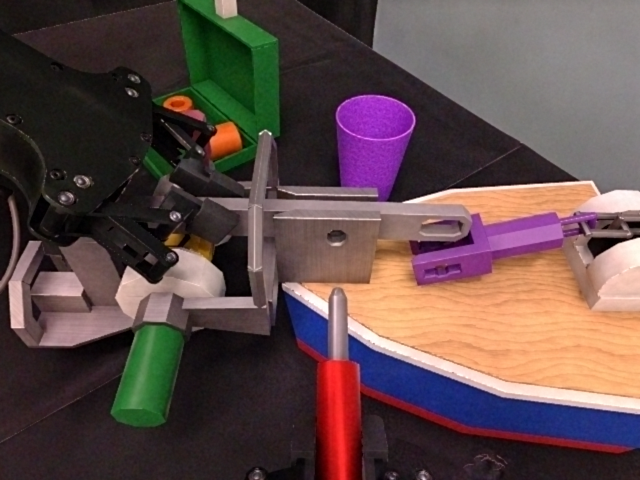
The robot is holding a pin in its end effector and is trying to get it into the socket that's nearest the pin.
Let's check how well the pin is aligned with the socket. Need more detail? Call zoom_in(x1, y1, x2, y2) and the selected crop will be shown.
zoom_in(270, 200, 430, 360)
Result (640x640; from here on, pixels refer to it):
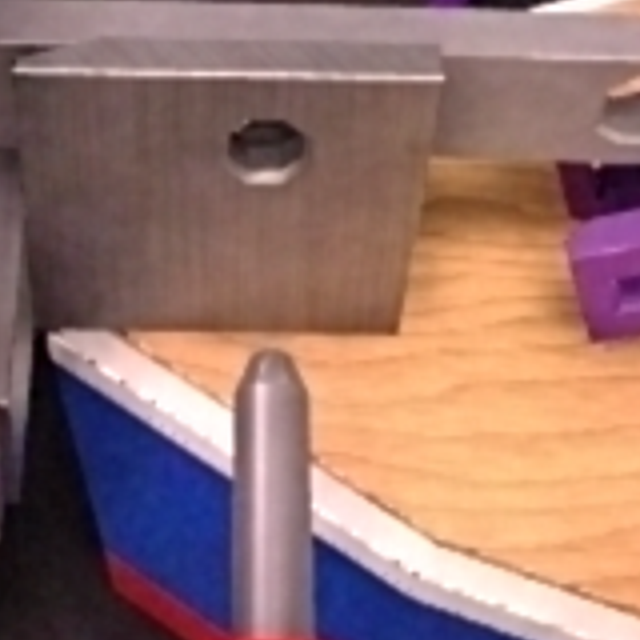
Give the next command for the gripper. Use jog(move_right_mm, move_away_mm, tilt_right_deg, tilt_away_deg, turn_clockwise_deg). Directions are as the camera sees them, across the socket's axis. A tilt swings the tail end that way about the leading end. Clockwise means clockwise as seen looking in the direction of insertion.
jog(0.0, 3.0, 1, -9, 0)
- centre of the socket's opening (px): [267, 151]
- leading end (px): [271, 355]
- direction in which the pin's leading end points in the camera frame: [0.02, -0.85, 0.53]
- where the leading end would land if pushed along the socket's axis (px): [266, 134]
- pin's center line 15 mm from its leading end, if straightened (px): [273, 476]
